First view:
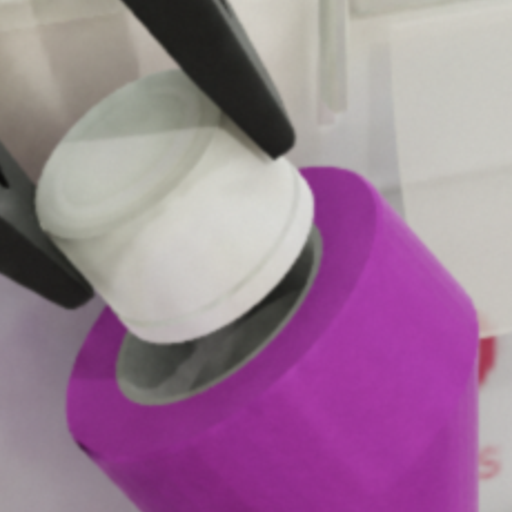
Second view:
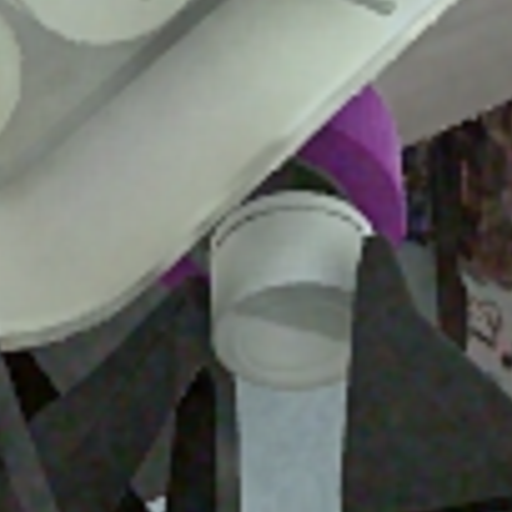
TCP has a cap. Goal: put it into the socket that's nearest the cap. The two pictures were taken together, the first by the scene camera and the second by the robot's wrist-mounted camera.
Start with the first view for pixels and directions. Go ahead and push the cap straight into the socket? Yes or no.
No. Swing the cap's back end 6 degrees away from the viewer, pivoting on its leading end. Move the cap 4.0 mm to the left and 2.2 mm away from the viewer. Then guide it straight in.
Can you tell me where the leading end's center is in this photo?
(215, 253)
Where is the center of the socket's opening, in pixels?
(217, 307)
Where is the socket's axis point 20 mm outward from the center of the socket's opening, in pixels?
(110, 191)
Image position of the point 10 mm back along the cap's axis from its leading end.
(165, 196)
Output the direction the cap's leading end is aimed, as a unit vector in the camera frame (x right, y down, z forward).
[0.62, 0.66, 0.43]
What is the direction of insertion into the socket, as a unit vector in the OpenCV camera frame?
[0.65, 0.68, 0.33]
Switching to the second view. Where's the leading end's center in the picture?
(293, 253)
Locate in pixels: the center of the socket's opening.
(265, 226)
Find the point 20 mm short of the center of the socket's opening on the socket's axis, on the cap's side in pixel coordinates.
(260, 311)
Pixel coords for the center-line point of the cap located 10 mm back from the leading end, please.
(296, 300)
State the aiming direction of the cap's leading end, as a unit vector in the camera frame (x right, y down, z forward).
[-0.07, -0.65, 0.76]
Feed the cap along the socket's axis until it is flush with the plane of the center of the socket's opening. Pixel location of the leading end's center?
(294, 226)
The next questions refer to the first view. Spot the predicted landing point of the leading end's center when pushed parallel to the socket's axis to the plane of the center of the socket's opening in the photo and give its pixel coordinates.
(249, 291)
